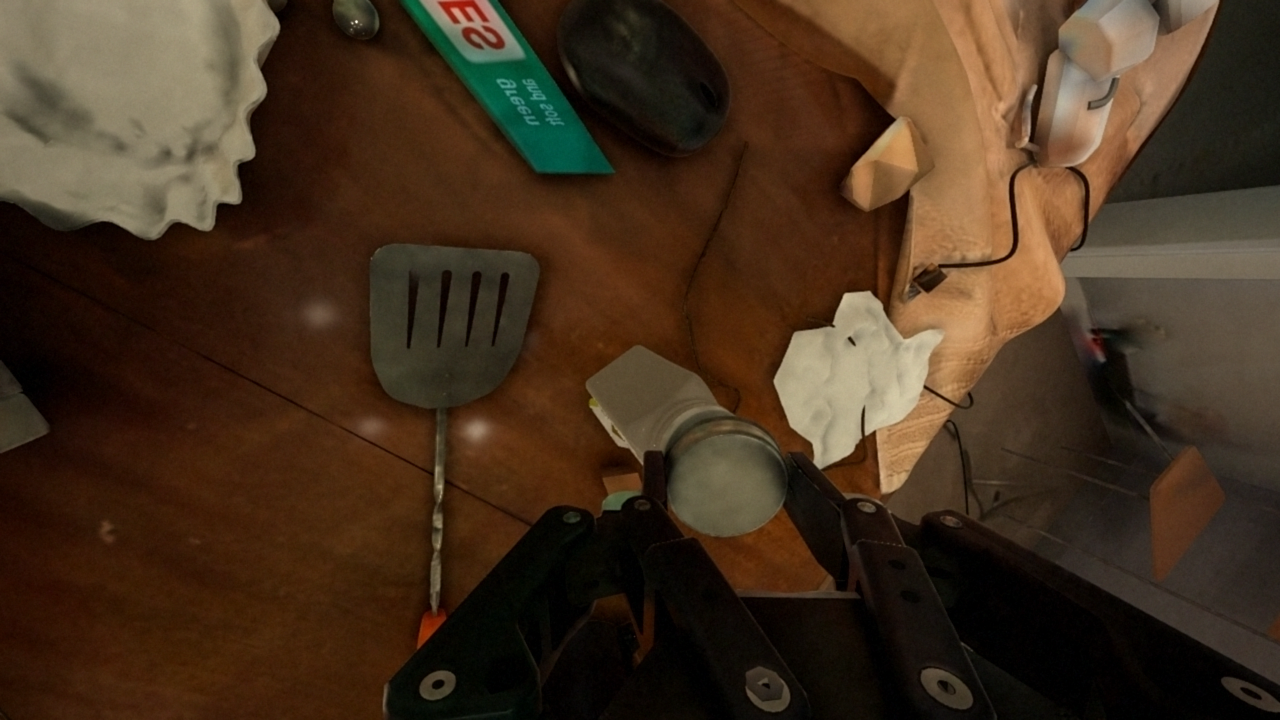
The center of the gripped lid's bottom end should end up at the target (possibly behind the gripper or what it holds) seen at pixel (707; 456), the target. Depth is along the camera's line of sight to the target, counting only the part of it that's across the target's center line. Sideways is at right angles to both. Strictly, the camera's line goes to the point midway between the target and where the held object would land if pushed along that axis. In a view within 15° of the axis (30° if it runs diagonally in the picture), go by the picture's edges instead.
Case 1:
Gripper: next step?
Swing the gripped lid's tail end 19° up in the image and 10° farther from the camera, pivoting on its leading end. Then push it straight on.

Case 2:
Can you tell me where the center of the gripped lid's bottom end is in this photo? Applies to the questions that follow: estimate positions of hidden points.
[722, 469]

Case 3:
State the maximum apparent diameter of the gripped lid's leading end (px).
121 px

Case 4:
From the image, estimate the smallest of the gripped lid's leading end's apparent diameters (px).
104 px

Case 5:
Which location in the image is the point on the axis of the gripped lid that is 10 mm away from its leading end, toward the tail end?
[727, 485]

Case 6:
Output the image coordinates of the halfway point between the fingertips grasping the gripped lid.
[719, 471]

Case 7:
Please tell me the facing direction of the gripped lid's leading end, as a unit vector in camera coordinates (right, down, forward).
[0.01, -0.32, 0.95]

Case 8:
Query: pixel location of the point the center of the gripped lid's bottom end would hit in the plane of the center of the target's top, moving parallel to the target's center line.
[707, 456]
